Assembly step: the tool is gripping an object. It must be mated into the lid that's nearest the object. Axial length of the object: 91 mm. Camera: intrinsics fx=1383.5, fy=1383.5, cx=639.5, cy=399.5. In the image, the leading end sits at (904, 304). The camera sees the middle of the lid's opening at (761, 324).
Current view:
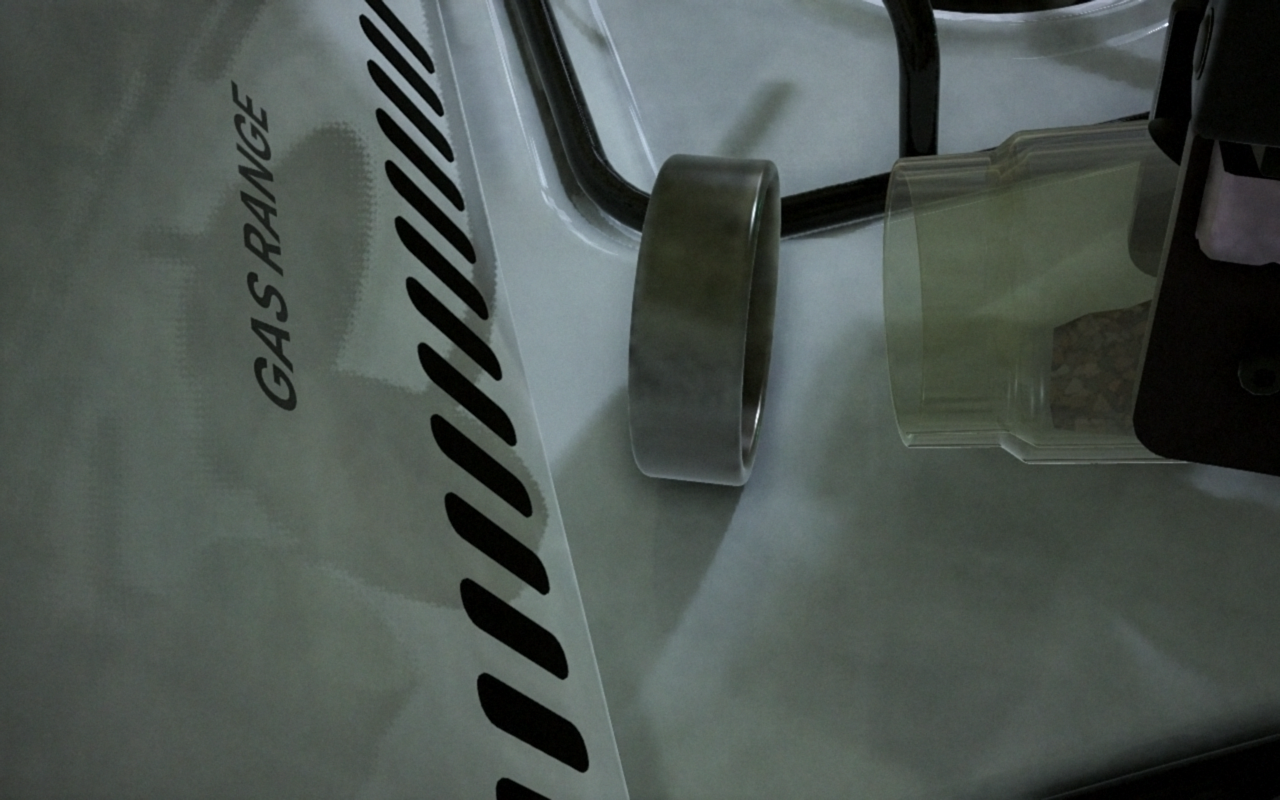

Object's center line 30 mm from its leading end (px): (1146, 292)
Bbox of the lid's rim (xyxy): [742, 179, 778, 467]
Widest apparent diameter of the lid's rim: 289 px
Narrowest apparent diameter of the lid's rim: 26 px
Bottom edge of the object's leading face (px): (908, 447)
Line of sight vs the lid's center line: 85°
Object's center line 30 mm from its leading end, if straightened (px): (1141, 323)
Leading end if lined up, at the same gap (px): (901, 336)
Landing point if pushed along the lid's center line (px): (764, 292)

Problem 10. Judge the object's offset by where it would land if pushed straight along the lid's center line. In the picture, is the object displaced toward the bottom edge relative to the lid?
No

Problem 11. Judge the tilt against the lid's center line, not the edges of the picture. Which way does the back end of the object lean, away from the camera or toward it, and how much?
Toward the camera, 8 degrees.

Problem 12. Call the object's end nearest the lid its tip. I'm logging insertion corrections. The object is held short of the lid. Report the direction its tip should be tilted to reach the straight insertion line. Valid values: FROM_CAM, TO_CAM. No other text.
TO_CAM

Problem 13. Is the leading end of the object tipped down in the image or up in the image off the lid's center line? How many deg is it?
Down, 7°

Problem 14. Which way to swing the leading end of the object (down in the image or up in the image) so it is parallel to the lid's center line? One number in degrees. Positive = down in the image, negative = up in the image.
-7
